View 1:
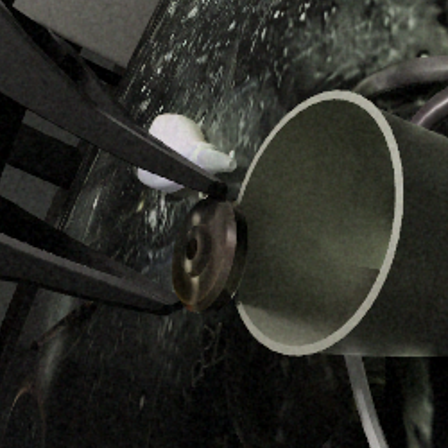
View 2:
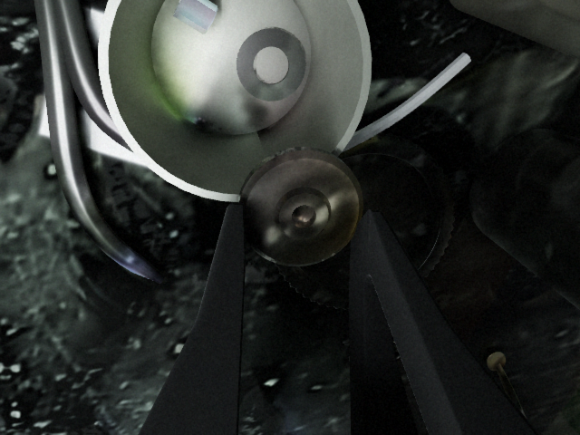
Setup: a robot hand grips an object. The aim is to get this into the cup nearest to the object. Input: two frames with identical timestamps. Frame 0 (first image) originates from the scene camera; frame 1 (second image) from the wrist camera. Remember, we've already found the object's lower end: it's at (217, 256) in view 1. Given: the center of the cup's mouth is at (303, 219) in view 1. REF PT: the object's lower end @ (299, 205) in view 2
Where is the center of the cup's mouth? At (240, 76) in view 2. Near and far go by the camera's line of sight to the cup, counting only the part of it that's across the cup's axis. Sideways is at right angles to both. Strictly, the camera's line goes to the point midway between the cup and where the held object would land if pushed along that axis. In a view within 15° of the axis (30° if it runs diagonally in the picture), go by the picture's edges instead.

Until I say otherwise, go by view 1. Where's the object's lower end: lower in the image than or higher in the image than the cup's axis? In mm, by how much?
Lower, 13.8 mm
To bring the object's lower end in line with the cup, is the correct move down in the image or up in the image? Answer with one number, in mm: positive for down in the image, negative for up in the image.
-13.8
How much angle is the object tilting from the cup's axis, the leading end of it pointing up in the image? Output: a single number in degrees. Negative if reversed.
0
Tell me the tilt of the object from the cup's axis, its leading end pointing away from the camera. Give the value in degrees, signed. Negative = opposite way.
-1
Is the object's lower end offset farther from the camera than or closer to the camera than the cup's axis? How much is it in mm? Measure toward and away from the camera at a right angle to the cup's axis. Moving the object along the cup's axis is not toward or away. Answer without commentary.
Farther, 31.1 mm
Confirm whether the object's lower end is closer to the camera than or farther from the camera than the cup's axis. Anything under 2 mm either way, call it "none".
Farther
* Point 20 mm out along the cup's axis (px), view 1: (219, 193)
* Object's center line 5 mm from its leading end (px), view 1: (199, 251)
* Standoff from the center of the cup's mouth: 0.5 mm
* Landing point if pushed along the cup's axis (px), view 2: (298, 204)
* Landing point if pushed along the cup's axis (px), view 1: (219, 256)
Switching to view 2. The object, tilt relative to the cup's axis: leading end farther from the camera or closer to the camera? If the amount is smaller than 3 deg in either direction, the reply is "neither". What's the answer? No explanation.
neither
